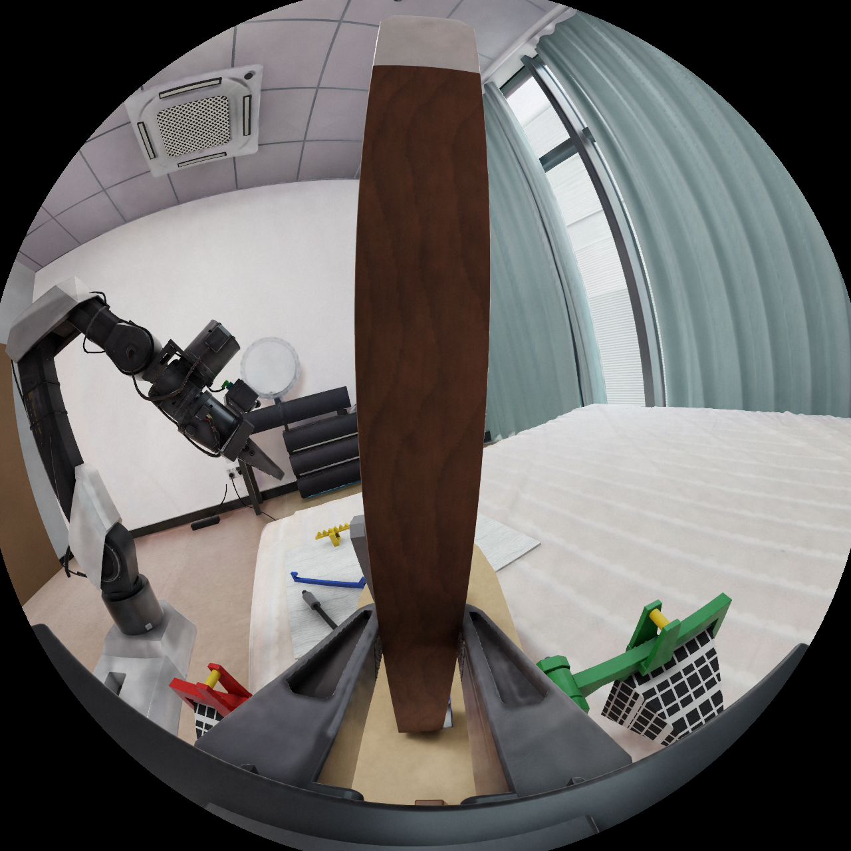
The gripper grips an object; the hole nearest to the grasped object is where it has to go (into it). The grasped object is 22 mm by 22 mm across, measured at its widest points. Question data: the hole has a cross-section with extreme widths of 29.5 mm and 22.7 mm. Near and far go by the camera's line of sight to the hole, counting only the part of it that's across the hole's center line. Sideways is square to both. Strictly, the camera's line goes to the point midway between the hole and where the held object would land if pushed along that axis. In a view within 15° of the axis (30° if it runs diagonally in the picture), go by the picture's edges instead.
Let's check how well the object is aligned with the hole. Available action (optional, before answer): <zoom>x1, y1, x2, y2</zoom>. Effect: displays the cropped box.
<zoom>330, 630, 510, 810</zoom>
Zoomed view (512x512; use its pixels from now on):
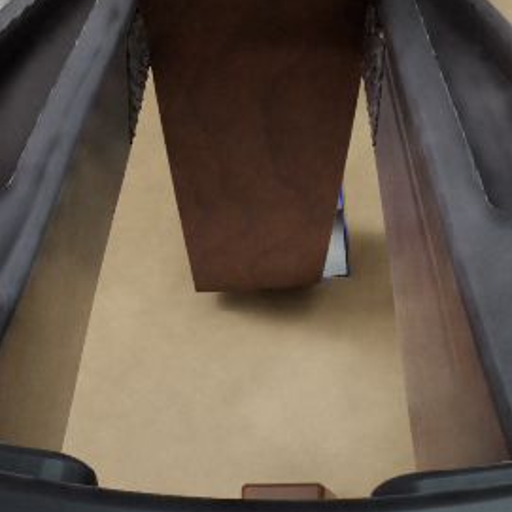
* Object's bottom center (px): (252, 241)
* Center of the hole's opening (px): (281, 216)
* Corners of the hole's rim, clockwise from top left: (222, 160), (339, 147), (350, 274), (217, 286)
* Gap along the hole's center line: 4.3 mm
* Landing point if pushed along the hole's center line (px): (258, 250)
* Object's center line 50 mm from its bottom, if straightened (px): (175, 106)

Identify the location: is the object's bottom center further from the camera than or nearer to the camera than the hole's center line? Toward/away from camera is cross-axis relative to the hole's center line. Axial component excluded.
Nearer

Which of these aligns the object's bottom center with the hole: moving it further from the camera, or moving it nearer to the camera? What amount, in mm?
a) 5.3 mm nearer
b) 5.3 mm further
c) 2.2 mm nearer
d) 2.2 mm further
b

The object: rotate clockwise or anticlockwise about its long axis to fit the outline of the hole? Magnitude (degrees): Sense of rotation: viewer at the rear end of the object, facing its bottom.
Clockwise, 5.0°

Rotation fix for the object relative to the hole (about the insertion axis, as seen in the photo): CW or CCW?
CW

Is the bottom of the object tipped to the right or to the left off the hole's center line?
Left

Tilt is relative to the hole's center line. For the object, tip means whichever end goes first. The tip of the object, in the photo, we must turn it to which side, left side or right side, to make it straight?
right

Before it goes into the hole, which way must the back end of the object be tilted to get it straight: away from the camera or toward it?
The back end must be tilted 11.6° away from the camera.

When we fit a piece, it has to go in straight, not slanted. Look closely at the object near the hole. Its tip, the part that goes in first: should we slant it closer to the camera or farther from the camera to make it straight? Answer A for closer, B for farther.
A
